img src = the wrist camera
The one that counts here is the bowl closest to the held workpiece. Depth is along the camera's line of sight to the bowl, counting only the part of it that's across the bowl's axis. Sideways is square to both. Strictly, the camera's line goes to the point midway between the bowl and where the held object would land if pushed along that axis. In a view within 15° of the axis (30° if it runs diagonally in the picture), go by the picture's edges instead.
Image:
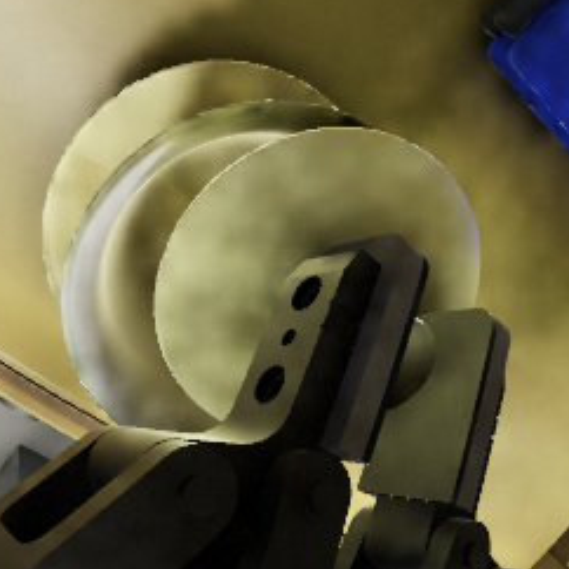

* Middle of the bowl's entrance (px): (265, 302)
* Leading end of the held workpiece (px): (328, 297)
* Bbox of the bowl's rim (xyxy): [72, 117, 431, 453]
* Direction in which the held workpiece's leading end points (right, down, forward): [-0.36, -0.25, 0.90]
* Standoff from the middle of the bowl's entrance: 6.6 mm
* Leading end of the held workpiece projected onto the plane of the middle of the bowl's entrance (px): (318, 285)
